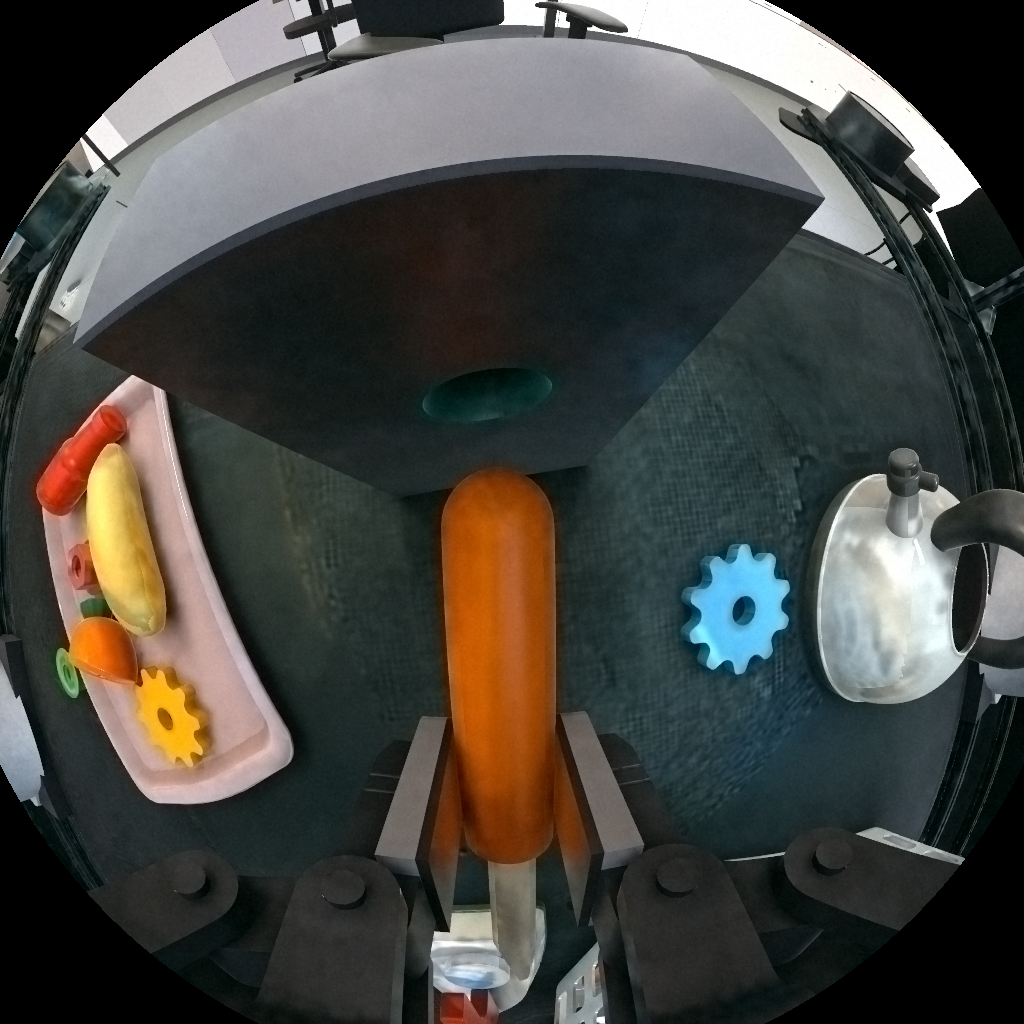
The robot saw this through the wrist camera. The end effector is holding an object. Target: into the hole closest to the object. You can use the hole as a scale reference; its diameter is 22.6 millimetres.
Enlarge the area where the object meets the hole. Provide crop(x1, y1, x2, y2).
crop(150, 250, 730, 830)
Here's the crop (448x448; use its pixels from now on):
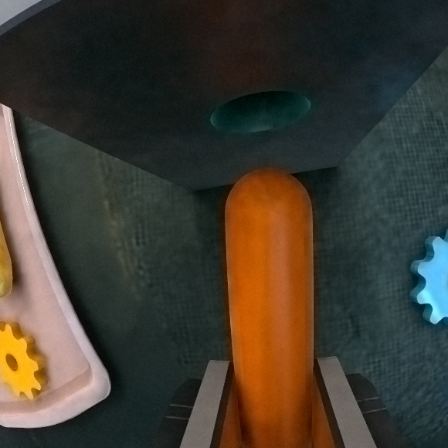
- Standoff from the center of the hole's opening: 11.9 mm
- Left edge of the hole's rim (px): (210, 123)
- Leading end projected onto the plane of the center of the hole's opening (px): (259, 117)
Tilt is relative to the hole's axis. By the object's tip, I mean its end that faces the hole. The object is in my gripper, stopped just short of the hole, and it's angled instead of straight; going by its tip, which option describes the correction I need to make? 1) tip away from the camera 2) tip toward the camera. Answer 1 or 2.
1
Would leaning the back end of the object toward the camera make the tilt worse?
No
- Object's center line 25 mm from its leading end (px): (270, 281)
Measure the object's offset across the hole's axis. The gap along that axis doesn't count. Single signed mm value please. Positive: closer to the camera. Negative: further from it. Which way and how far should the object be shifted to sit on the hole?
1.6
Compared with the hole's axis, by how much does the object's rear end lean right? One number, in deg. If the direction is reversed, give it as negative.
-8
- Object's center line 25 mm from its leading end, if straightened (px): (287, 282)
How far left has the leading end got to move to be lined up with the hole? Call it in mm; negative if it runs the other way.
-0.5
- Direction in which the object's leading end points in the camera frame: [-0.02, -1.00, 0.01]
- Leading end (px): (267, 167)
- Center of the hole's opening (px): (260, 114)
